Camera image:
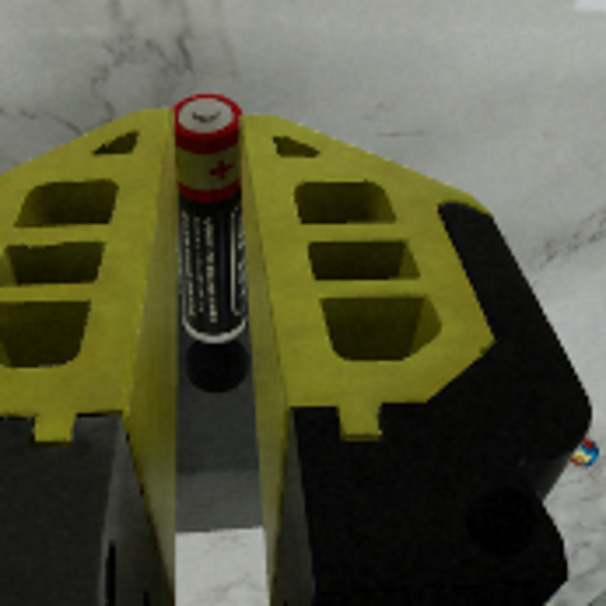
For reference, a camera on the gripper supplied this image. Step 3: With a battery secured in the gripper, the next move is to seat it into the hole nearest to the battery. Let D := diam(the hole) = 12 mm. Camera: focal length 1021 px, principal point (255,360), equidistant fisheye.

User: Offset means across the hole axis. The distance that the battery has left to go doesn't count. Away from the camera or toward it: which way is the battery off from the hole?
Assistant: toward
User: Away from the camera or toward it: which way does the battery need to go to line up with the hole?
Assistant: away
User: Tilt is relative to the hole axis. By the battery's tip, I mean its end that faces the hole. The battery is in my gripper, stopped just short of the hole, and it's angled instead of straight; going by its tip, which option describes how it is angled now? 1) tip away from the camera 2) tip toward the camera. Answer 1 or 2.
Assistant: 2
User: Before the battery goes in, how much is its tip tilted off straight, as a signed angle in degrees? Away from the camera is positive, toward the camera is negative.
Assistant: -10°
